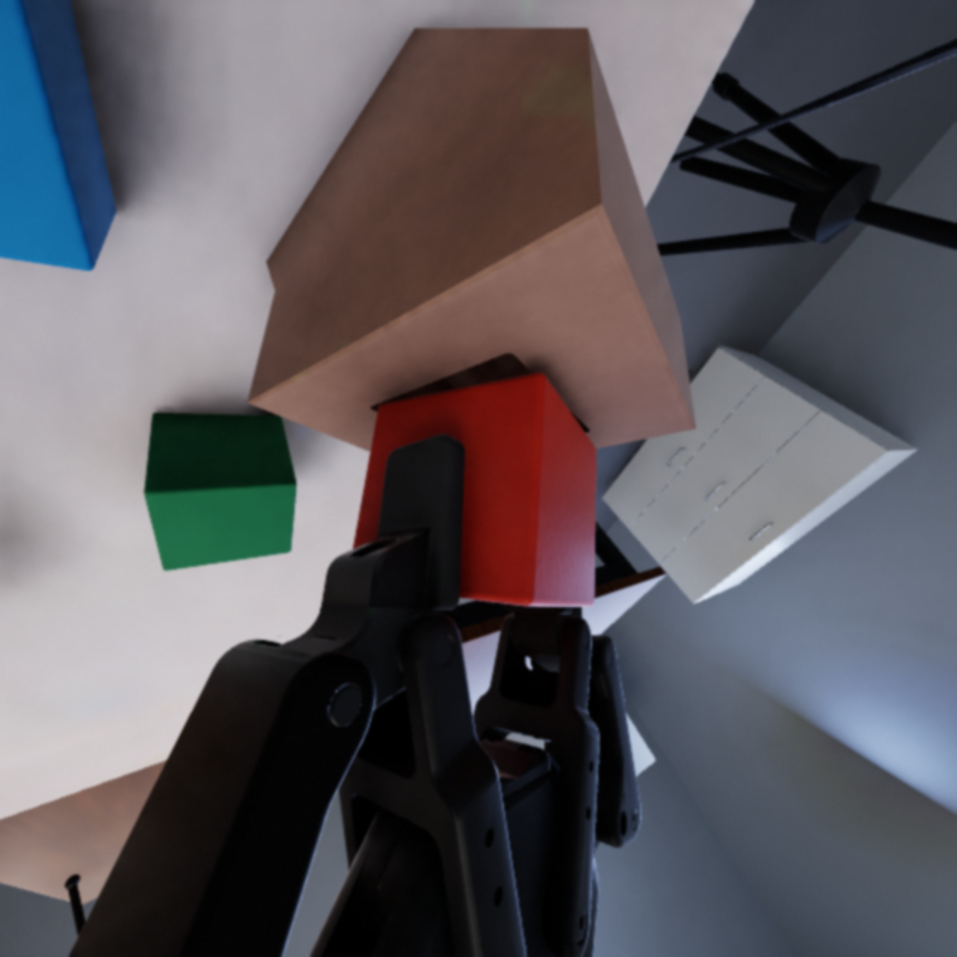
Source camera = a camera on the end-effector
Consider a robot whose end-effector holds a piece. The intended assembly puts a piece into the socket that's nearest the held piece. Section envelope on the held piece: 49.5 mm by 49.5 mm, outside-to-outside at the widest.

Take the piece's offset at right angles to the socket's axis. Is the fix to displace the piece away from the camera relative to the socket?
Yes

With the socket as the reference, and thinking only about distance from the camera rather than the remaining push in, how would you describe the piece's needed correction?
Further from the camera

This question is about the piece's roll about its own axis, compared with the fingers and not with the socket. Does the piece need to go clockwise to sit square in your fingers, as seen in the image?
No

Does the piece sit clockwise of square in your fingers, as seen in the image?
Yes

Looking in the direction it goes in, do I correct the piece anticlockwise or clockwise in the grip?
anticlockwise

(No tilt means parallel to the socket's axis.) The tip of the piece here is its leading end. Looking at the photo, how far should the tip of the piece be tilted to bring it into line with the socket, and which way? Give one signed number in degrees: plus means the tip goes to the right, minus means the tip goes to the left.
-3°

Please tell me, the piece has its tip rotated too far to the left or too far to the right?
Too far to the right.

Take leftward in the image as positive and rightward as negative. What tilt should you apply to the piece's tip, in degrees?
3°

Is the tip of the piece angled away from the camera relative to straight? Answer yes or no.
no

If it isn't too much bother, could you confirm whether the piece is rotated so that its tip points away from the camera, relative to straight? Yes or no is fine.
No

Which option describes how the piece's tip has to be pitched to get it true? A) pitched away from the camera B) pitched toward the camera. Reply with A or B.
A

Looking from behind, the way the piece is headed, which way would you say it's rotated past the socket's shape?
Clockwise.

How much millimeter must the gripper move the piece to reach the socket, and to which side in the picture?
3.4 mm to the left

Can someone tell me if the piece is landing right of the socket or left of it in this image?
It's landing right of it.

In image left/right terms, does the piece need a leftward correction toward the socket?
Yes
